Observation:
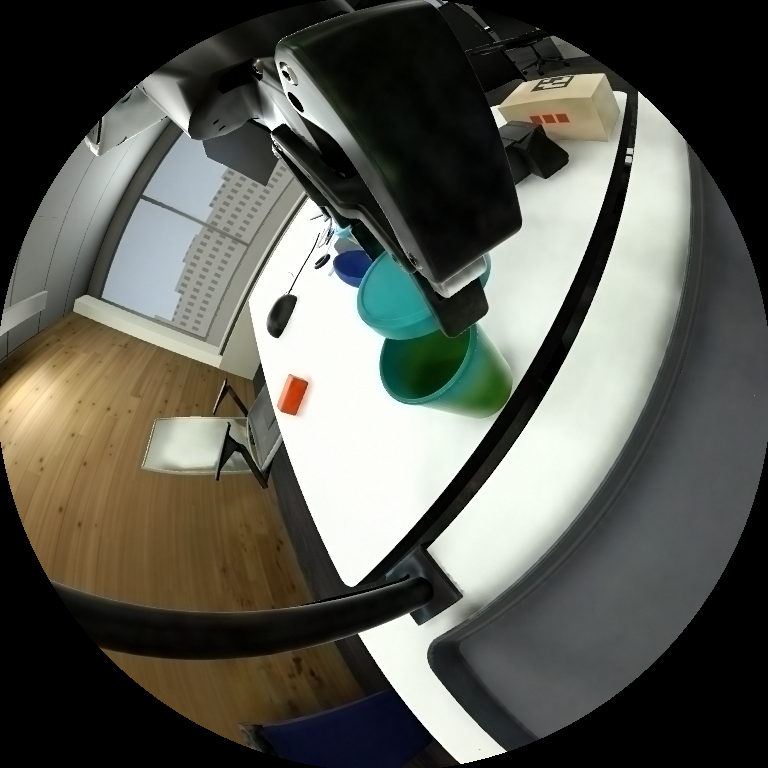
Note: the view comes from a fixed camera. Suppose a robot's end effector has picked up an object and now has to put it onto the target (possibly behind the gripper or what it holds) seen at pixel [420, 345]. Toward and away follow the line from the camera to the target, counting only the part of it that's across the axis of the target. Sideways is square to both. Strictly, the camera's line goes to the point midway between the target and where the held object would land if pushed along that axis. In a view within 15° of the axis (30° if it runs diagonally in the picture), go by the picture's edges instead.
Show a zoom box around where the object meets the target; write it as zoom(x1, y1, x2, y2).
zoom(260, 70, 620, 430)
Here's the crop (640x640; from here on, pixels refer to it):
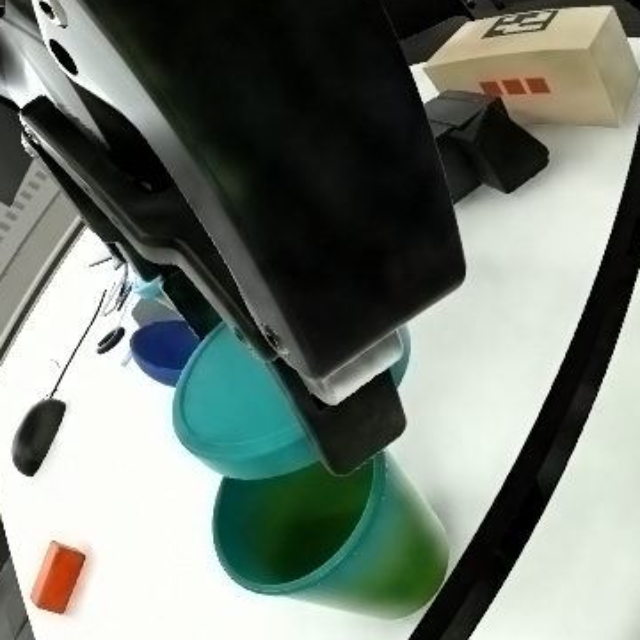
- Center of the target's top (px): [285, 489]
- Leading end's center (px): [290, 373]
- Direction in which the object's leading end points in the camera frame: [0.58, 0.40, 0.71]
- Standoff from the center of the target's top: 20.5 mm
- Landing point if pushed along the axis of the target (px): [330, 408]

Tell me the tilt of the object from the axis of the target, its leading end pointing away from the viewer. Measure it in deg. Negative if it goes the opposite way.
2

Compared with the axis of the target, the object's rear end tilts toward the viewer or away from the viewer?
Toward

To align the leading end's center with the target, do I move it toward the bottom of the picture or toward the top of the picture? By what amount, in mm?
28.5 mm down

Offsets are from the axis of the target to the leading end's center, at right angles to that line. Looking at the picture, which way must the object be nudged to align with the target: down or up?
Down

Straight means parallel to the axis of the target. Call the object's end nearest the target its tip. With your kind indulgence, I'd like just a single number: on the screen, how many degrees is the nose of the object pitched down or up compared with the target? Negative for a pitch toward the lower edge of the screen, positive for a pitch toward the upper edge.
-10°

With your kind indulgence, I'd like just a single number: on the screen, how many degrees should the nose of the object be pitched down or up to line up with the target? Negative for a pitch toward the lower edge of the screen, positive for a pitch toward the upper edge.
+10°
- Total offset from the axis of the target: 29.1 mm
